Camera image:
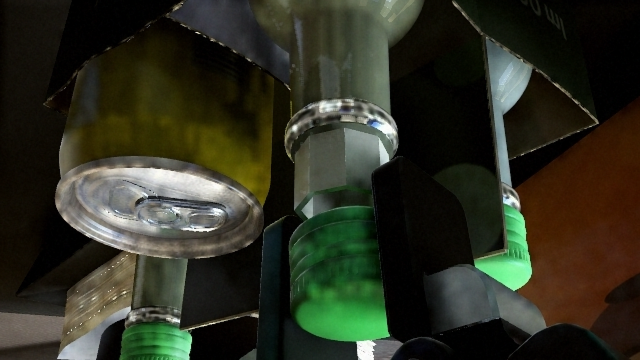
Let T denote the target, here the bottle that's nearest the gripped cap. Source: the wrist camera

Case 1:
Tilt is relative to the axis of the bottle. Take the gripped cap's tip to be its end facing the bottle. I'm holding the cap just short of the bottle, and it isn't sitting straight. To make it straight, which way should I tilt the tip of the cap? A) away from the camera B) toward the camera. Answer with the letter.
B
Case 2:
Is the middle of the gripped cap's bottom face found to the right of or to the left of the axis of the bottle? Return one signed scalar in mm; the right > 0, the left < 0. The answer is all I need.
+1.6
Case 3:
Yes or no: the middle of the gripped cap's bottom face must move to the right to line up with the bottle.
No
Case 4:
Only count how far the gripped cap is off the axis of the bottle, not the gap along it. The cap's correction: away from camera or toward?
Away from the camera.
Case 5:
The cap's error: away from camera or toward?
Toward the camera.
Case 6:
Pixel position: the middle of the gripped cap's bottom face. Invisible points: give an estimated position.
[352, 238]
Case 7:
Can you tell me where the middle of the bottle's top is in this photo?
[344, 211]
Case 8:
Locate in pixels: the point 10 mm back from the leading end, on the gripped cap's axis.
[355, 281]
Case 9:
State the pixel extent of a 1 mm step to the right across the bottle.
4.8
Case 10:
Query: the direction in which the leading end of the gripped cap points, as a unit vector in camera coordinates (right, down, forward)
[-0.02, -0.79, 0.61]
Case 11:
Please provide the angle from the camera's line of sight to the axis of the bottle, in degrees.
61
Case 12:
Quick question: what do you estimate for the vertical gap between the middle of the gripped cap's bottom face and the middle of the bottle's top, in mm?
7.2
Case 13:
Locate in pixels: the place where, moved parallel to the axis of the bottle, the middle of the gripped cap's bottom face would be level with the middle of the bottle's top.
[351, 207]
